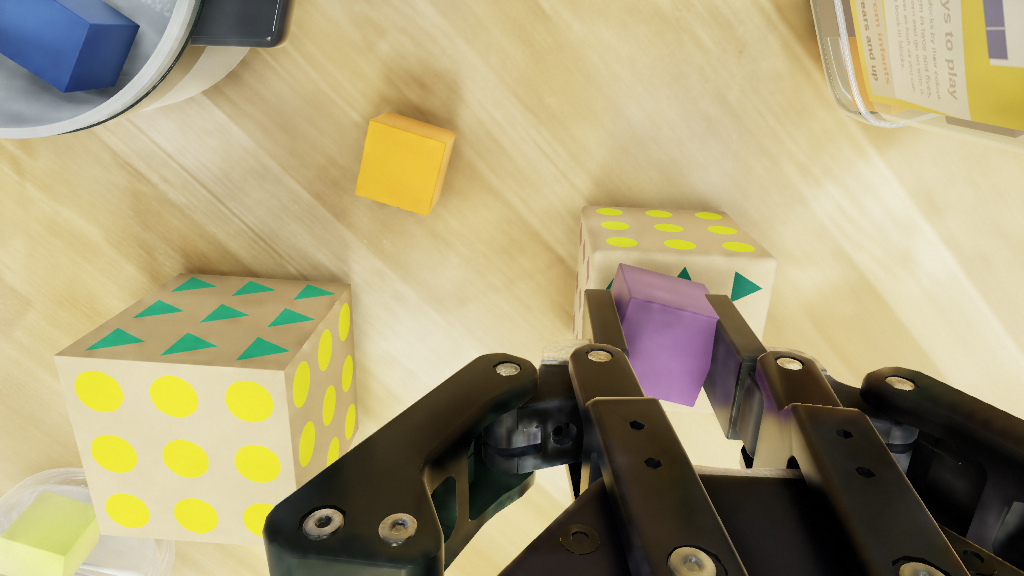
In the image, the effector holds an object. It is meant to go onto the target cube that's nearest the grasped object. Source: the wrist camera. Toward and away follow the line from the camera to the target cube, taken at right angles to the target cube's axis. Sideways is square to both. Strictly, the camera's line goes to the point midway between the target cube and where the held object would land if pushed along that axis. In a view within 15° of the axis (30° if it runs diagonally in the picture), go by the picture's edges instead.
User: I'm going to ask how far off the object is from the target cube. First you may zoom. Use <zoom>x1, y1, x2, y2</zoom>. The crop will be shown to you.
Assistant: <zoom>440, 100, 910, 570</zoom>
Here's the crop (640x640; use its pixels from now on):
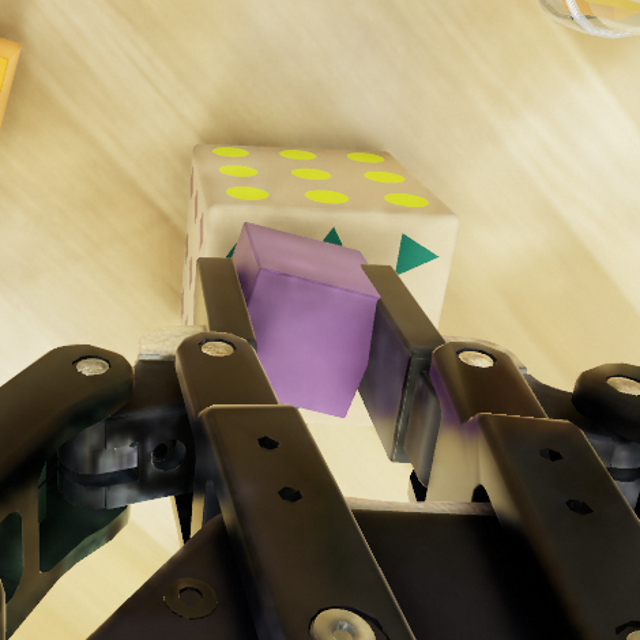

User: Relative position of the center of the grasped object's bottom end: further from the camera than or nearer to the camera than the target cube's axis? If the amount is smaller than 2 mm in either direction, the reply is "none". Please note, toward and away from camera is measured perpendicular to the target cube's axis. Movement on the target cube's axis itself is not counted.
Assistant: nearer

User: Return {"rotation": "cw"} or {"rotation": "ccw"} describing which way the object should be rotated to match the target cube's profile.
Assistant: {"rotation": "ccw"}

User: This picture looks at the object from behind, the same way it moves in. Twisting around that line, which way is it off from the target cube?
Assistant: Clockwise.
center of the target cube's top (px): [319, 324]
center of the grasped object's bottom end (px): [282, 290]
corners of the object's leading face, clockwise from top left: [243, 220], [361, 250], [319, 355], [207, 328]
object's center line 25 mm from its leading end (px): [303, 345]
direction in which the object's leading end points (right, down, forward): [0.05, -0.37, 0.93]
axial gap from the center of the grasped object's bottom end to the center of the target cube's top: 7 mm
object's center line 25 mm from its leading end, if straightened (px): [305, 346]
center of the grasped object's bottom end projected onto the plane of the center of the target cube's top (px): [277, 276]
